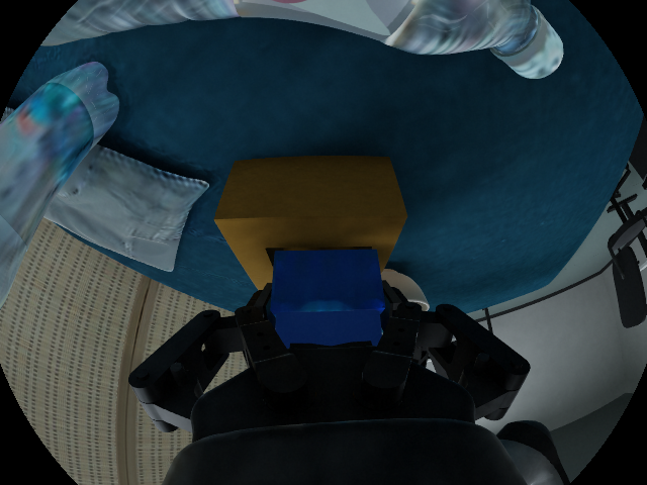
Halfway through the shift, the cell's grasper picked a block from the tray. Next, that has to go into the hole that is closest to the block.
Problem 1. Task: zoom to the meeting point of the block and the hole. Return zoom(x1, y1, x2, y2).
zoom(230, 180, 460, 410)
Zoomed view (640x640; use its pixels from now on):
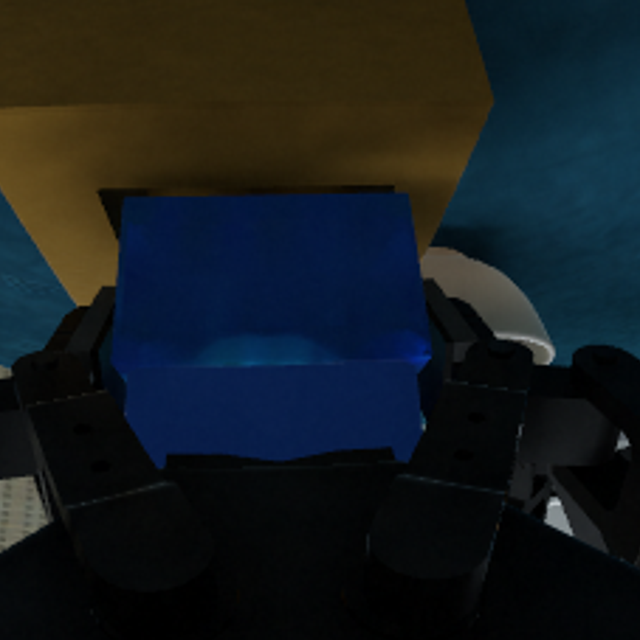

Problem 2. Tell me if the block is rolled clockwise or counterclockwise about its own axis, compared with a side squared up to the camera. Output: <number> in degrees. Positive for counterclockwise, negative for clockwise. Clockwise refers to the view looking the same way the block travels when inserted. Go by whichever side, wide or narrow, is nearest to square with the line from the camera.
-1

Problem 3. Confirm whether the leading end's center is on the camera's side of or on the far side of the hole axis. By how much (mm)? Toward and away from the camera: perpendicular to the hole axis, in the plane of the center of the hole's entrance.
Camera's side, 4 mm
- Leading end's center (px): (266, 258)
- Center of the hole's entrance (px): (248, 253)
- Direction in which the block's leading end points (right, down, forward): [-0.02, -0.84, 0.54]
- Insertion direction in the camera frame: [-0.01, -0.84, 0.54]
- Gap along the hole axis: 3 mm
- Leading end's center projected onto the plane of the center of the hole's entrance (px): (265, 247)
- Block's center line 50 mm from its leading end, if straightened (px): (269, 454)
